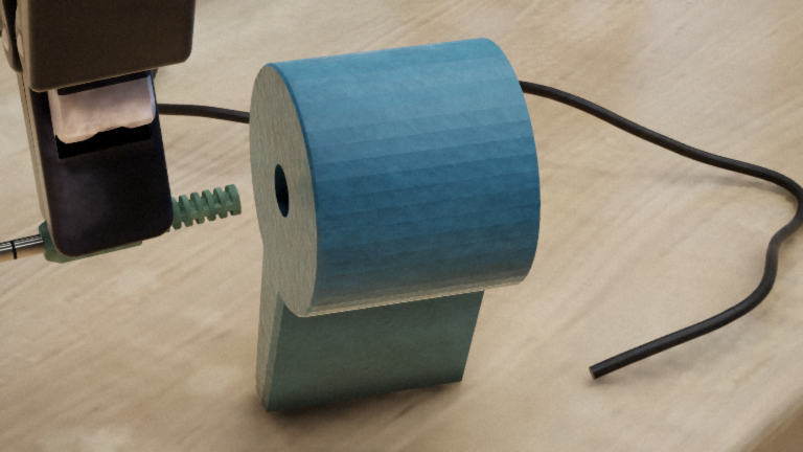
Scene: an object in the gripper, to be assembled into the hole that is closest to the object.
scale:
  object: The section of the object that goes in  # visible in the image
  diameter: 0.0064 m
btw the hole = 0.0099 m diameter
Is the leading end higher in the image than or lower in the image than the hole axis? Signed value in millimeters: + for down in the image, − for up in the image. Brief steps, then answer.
Leading end at (237, 199), hole at (281, 190)
Gap along the axis ≈ 8.6 mm
Pushed straight in, it lands at (282, 192)
Its miss has a component of 2.2 px down in the image
Scale that way ≈ 5.43 px/mm
Offset = 2.2 / 5.43 = 0.4 mm
Final answer: 0.4
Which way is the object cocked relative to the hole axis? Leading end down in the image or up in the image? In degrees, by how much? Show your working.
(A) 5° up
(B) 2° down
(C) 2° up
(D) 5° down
Leading end at (237, 199)
30 mm back along its center line: (77, 235)
If it were straight, that would be at (75, 220)
The difference has a component of 14.5 px down in the image
At about 5.56 px/mm, that's 14.5 / 5.56 = 2.6 mm
Its tail end leans asin(2.6 / 30) = 5° that way, so its leading end points up in the image
Final answer: A
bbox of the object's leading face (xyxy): [232, 183, 241, 214]
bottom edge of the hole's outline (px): (285, 217)
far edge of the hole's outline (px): (275, 191)
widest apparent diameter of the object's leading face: 31 px
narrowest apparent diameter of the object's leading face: 6 px
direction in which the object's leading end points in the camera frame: [0.94, -0.22, 0.25]
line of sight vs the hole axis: 76°
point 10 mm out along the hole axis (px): (229, 197)
